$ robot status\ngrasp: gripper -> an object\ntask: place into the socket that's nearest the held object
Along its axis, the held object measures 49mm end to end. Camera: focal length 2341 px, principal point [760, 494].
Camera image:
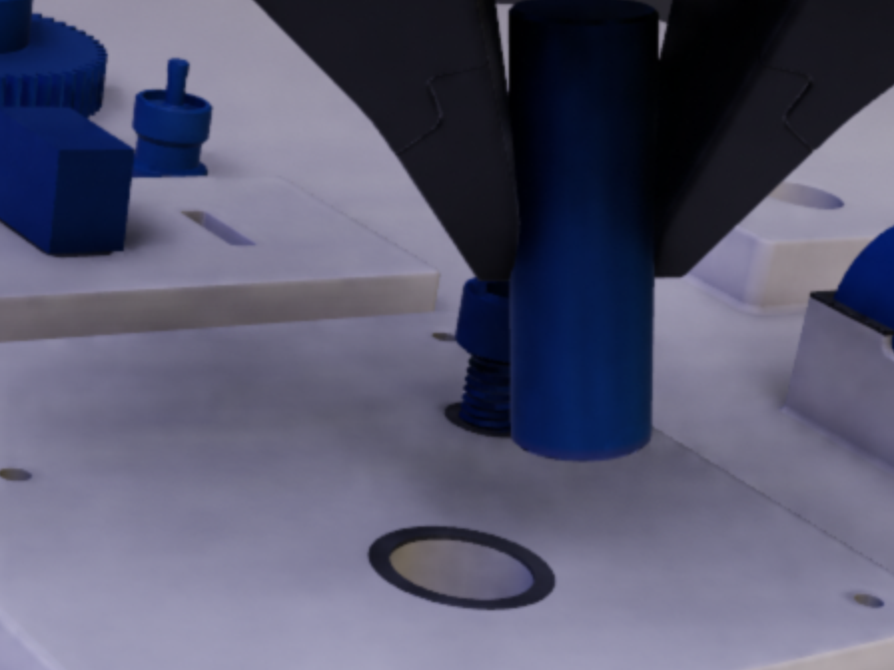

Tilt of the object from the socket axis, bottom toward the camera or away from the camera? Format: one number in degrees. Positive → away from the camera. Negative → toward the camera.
-1

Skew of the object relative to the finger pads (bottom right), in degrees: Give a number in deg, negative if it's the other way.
0

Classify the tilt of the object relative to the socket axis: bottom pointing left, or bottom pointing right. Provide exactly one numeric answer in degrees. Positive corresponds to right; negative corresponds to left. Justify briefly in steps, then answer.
Bottom at [581, 438]
30 mm back along its center line: [583, 182]
If it were straight, that would be at [630, 189]
The difference has a component of 47.4 px left
At about 9.11 px/mm, that's 47.4 / 9.11 = 5.2 mm
Its top leans asin(5.2 / 30) = 10° that way, so its bottom points right
Answer: +10
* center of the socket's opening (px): [462, 566]
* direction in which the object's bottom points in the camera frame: [-0.03, 0.93, 0.36]

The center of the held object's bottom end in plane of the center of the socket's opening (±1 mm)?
no
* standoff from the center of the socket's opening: 18.8 mm
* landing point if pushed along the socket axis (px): [552, 585]
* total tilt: 10°
